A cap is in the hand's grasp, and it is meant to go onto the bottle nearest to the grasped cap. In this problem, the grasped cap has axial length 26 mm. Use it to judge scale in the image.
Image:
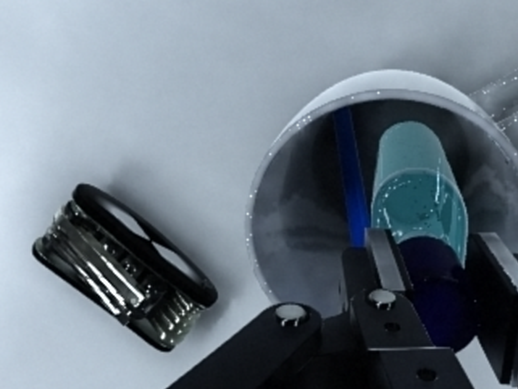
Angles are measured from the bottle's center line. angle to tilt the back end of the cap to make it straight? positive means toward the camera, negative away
+2°
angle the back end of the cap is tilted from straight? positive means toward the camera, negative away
-2°
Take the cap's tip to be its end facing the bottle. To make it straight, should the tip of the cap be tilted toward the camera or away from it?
The tip should be tilted 2° away from the camera.
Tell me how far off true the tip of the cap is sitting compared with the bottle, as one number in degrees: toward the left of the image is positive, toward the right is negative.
4°
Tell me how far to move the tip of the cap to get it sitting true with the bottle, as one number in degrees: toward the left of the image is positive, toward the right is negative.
-4°
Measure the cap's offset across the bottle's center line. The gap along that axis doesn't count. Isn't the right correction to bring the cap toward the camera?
No
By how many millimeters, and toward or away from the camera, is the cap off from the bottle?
3 mm toward the camera.
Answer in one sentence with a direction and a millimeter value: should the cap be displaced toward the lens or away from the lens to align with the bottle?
It should be displaced 3 mm away from the lens.
